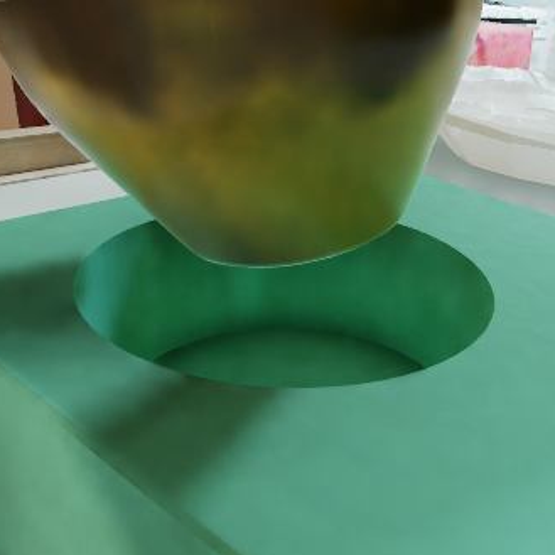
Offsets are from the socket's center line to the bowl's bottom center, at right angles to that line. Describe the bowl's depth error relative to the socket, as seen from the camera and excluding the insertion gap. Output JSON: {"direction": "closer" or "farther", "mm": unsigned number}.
{"direction": "farther", "mm": 5.2}
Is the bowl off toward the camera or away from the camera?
away from the camera
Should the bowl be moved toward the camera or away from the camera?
toward the camera
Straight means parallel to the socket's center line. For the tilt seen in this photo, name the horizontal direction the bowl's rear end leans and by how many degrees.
Left, 13°
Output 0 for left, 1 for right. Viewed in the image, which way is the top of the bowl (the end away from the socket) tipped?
0
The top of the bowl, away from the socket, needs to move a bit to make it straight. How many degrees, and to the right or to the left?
13° to the right
